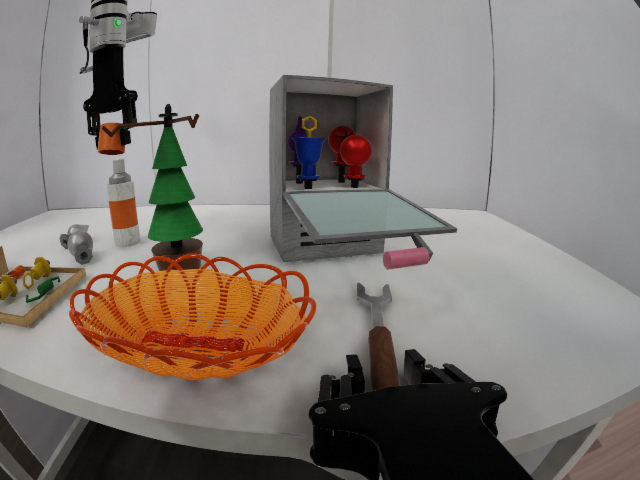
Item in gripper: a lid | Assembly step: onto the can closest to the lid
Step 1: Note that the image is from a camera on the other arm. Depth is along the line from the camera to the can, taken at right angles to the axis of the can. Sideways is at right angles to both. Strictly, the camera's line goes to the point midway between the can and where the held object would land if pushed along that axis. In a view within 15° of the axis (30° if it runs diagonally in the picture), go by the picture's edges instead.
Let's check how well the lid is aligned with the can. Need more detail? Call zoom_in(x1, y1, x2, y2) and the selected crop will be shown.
zoom_in(70, 100, 170, 200)
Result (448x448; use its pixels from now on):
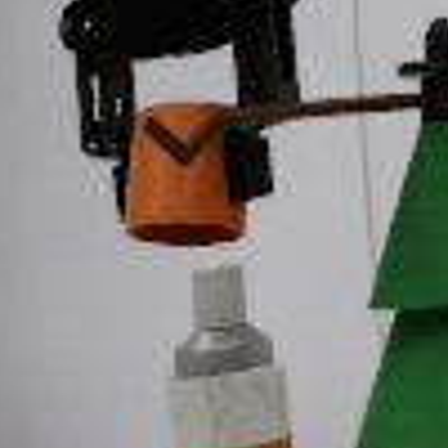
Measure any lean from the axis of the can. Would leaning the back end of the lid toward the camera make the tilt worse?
No
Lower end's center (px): (184, 234)
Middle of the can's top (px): (217, 267)
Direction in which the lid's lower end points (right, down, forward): [-0.01, 1.00, 0.07]
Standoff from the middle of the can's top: 12 mm
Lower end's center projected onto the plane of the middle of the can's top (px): (186, 271)
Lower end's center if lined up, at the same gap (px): (215, 230)
